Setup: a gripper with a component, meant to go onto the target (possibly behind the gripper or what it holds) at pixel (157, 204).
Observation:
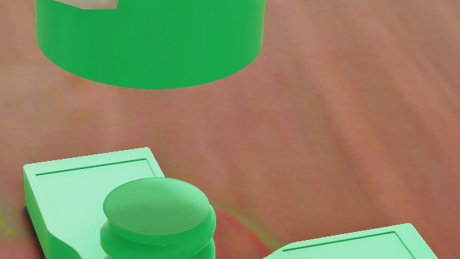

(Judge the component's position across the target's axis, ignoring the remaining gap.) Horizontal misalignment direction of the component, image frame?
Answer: left
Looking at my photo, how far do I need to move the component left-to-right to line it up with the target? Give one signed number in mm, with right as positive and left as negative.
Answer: +1 mm
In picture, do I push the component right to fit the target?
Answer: Yes
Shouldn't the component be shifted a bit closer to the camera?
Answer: No
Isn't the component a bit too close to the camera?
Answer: Yes
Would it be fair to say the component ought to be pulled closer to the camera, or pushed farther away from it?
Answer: pushed
